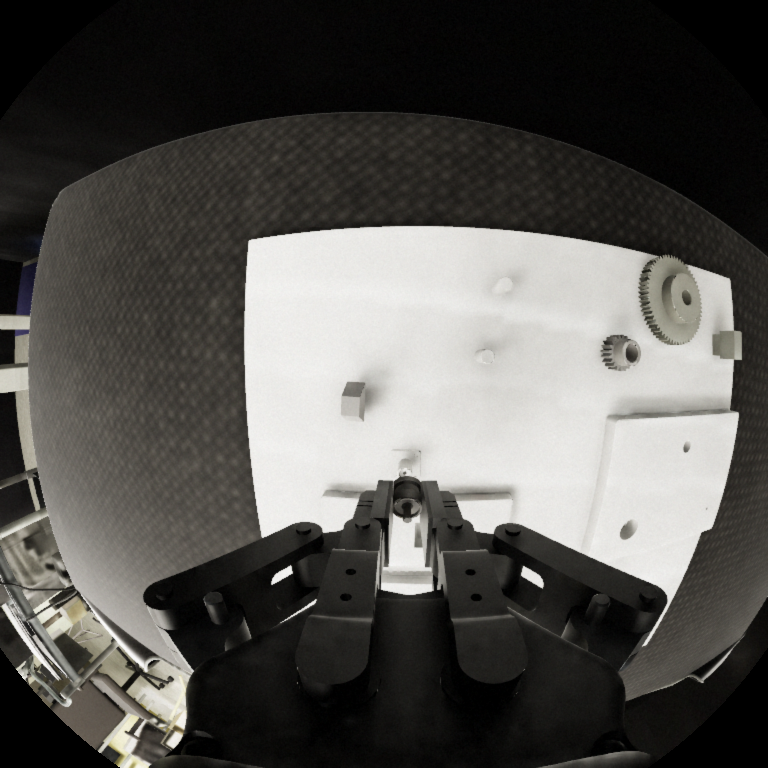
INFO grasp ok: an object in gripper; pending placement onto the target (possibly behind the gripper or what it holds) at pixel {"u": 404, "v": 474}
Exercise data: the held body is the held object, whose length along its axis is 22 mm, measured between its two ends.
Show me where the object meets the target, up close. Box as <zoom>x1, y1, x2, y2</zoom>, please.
<zoom>350, 440, 450, 540</zoom>
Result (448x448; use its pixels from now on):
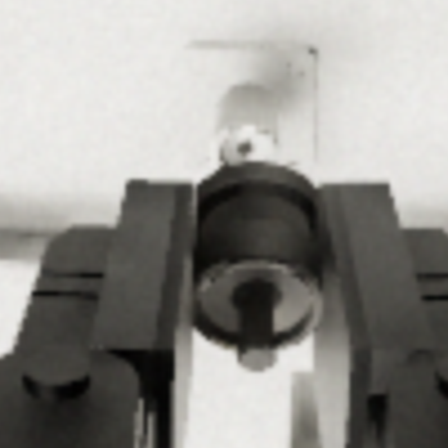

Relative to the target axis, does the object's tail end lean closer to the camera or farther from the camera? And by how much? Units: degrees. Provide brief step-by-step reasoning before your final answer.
If it were straight, the object would be seen about 24° from end-on
It's seen about 40° from end-on
Its tail end leans 40 - 24 = 16° farther from the camera, so its leading end points closer to the camera
Final answer: 16 deg farther

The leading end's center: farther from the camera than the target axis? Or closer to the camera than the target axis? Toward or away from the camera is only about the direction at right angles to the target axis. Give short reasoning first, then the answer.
Leading end at [255, 212], target at [245, 154]
Gap along the axis ≈ 23.7 mm
Pushed straight on, it lands at [259, 133]
Its miss has a component of 21.9 px closer to the camera
Scale that way ≈ 7.64 px/mm
Offset = 21.9 / 7.64 = 2.9 mm
Final answer: Closer

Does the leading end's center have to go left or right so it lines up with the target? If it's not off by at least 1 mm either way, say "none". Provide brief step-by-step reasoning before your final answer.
Leading end at [255, 212], target at [245, 154]
Gap along the axis ≈ 23.7 mm
Pushed straight on, it lands at [259, 133]
Its miss has a component of 12.9 px right
Scale that way ≈ 8.29 px/mm
Offset = 12.9 / 8.29 = 1.6 mm
Final answer: Left

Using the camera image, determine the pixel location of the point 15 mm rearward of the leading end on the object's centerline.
[255, 309]

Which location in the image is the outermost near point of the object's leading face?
[259, 157]

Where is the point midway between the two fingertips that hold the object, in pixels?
[255, 297]

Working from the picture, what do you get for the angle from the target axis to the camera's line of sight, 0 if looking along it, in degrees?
22

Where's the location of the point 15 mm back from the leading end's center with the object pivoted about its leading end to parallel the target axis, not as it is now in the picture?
[251, 275]
